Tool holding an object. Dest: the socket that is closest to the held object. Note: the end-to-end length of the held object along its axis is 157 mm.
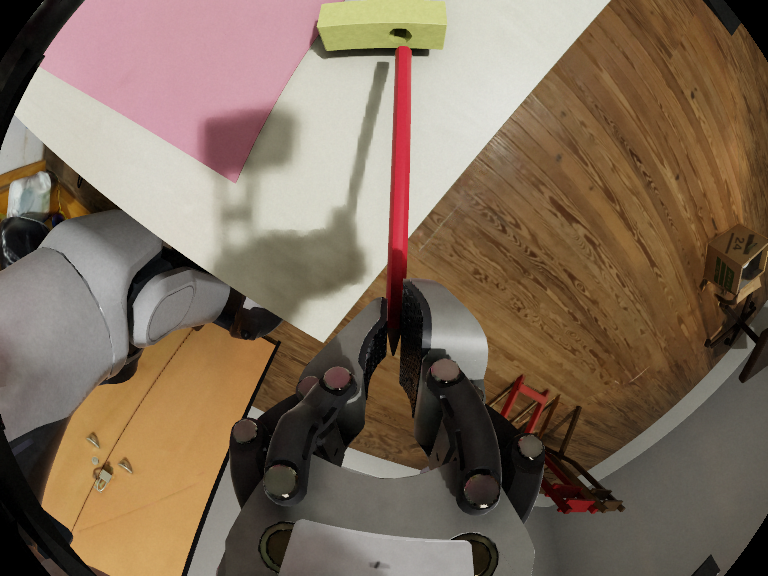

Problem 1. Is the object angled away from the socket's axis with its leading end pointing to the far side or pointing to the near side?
Far side
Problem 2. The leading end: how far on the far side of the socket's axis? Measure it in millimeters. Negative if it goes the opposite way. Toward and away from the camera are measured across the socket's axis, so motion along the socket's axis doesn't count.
2
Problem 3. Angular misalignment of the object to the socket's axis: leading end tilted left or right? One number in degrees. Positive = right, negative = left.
0
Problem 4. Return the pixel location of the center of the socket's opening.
[399, 35]
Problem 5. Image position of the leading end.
[403, 50]
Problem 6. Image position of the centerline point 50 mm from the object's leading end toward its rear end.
[401, 125]
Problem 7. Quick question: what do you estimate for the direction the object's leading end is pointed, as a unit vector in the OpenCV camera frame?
[0.04, -1.00, -0.03]
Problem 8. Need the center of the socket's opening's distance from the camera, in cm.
18.7 cm
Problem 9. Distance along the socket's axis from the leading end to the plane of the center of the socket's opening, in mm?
10 mm
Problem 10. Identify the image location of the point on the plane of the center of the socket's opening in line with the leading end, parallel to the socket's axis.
[403, 37]
